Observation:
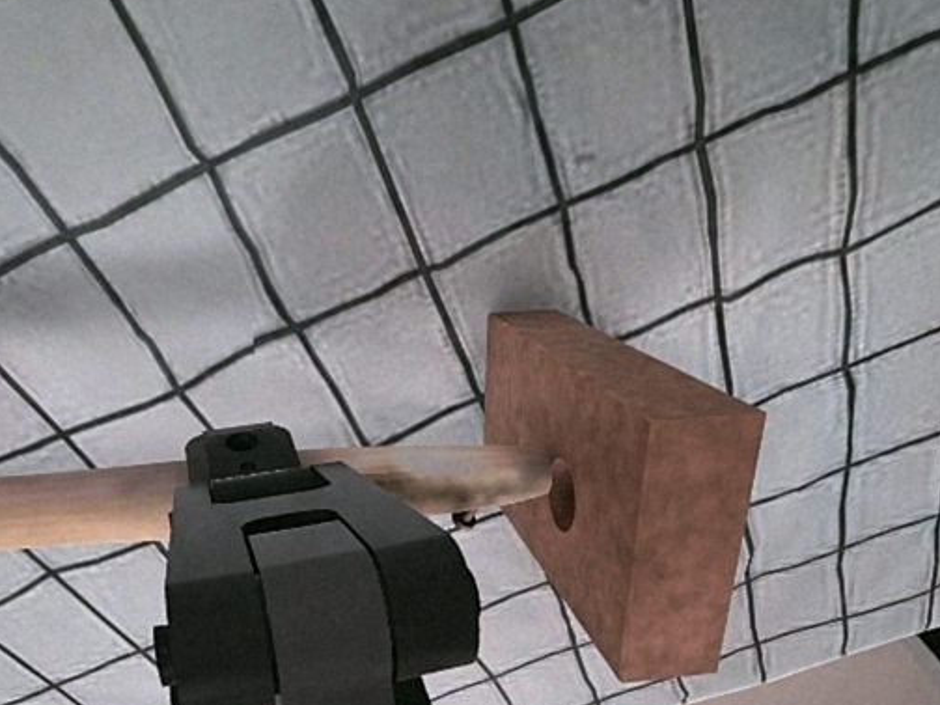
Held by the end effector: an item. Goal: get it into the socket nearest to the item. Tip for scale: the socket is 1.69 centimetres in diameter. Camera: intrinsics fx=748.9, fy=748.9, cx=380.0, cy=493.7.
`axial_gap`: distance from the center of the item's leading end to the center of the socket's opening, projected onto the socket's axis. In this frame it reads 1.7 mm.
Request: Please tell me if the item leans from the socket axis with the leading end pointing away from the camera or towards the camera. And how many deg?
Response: 0°

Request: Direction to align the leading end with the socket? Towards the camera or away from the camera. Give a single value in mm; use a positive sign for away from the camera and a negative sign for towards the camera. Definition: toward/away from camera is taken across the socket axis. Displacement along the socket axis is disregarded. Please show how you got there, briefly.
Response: Leading end at [544, 471], socket at [561, 495]
Gap along the axis ≈ 1.7 mm
Pushed straight in, it lands at [552, 471]
Its miss has a component of 7.0 px away from the camera
Scale that way ≈ 1.54 px/mm
Offset = 7.0 / 1.54 = 4.5 mm
Final answer: -4.5
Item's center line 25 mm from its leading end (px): [438, 479]
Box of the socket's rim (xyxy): [548, 458, 575, 532]
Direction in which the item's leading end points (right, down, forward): [0.99, -0.08, 0.11]
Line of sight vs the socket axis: 70°
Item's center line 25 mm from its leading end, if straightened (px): [439, 479]
